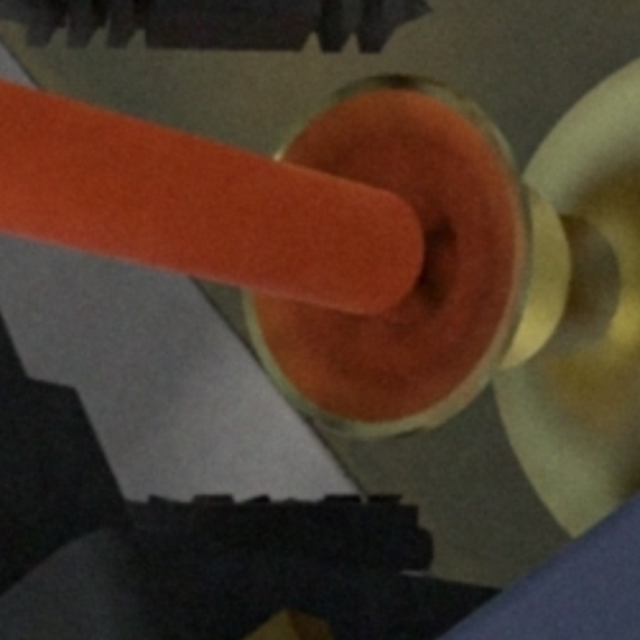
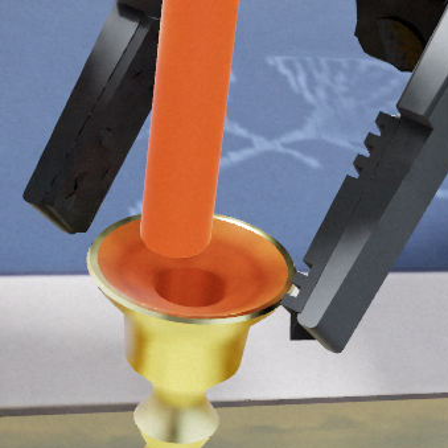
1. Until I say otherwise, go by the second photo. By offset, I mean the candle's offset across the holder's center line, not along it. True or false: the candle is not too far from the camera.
True

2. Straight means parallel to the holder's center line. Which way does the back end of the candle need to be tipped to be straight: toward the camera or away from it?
The back end needs to be tipped away from the camera.

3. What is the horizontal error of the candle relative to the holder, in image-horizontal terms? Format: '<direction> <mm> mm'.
left 3.4 mm

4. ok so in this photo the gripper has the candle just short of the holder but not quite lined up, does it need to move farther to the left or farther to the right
farther to the right
